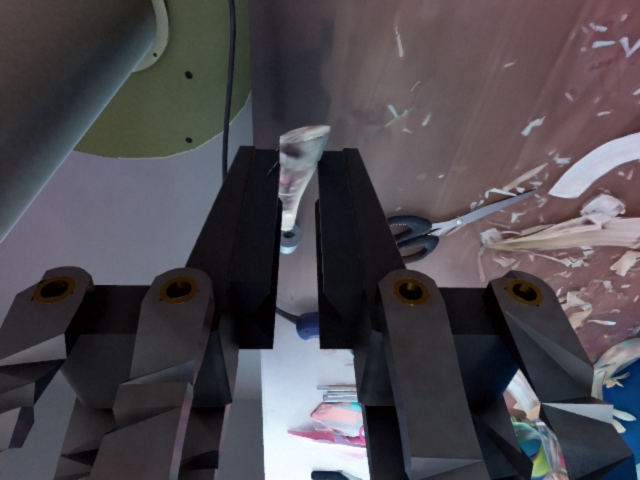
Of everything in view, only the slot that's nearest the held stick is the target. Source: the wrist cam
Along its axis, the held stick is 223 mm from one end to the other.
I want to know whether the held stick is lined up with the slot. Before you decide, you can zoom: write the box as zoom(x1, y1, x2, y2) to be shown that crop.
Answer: zoom(250, 180, 350, 280)
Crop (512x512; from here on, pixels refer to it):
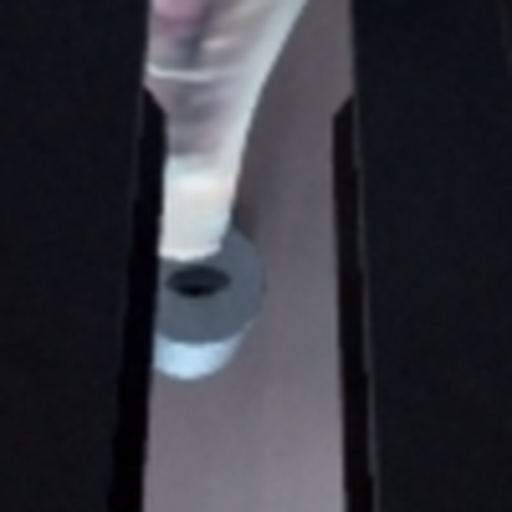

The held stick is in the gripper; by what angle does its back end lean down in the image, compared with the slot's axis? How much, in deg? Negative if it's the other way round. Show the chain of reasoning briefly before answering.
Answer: Leading end at [188, 247]
50 mm back along its center line: [196, 210]
If it were straight, that would be at [201, 182]
The difference has a component of 27.7 px down in the image
At about 7.8 px/mm, that's 27.7 / 7.8 = 3.6 mm
Its back end leans asin(3.6 / 50) = 4° that way, so its leading end points up in the image
Answer: 4

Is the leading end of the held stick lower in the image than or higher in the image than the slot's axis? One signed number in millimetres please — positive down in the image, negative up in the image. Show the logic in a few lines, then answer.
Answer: Leading end at [188, 247], slot at [198, 281]
Gap along the axis ≈ 16.2 mm
Pushed straight in, it lands at [184, 263]
Its miss has a component of 17.6 px up in the image
Scale that way ≈ 6.27 px/mm
Offset = 17.6 / 6.27 = 2.8 mm
Answer: -2.8

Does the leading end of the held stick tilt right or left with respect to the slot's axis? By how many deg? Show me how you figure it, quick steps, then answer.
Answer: Leading end at [188, 247]
50 mm back along its center line: [196, 210]
If it were straight, that would be at [201, 182]
The difference has a component of 5.1 px left
At about 7.95 px/mm, that's 5.1 / 7.95 = 0.6 mm
Its back end leans asin(0.6 / 50) = 1° that way, so its leading end points right
Answer: 1 degree right
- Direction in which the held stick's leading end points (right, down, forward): [-0.10, 0.06, 0.99]
